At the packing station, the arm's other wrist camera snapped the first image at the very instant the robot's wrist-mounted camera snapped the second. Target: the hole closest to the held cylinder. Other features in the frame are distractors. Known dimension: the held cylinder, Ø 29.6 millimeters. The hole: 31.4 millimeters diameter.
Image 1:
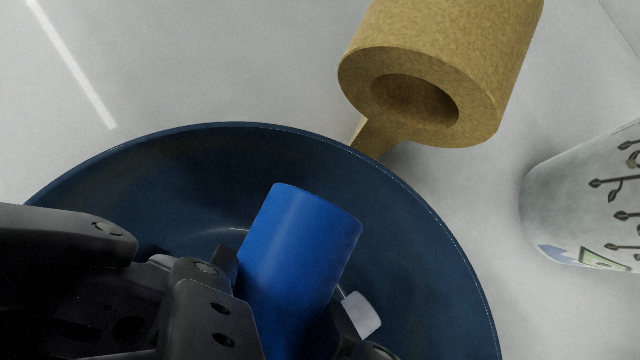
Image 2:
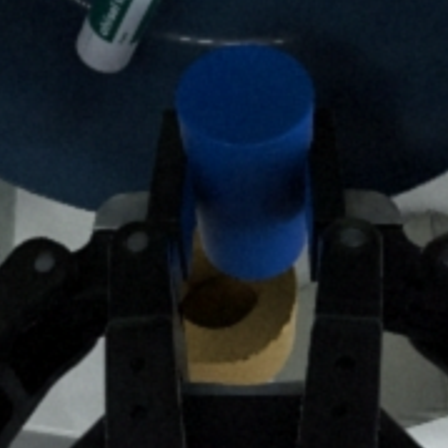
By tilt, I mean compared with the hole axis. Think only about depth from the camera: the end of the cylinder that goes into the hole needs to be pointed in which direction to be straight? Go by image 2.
Away from the camera
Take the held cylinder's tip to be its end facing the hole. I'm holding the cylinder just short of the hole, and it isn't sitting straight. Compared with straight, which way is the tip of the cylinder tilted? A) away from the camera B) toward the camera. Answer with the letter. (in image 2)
B
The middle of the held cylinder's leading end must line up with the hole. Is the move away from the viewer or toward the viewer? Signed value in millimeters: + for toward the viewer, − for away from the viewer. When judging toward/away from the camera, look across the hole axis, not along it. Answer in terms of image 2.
-5.1
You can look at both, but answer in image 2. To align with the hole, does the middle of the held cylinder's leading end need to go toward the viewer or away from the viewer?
Away
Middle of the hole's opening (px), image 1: [413, 103]
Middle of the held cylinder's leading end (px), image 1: [318, 205]
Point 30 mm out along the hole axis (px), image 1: [378, 179]
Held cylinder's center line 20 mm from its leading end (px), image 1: [288, 266]
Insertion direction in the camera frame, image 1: [0.42, -0.86, 0.28]
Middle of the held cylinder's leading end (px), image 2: [253, 234]
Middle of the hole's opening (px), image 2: [215, 286]
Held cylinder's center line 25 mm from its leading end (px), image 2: [250, 184]
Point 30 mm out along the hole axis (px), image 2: [207, 250]
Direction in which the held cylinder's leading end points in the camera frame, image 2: [0.01, 0.68, 0.73]
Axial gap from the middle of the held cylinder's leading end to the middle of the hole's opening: 47.5 mm
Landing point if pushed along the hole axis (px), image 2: [257, 294]
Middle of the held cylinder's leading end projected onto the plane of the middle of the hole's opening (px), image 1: [379, 78]
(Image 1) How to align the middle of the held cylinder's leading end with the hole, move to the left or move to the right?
Right
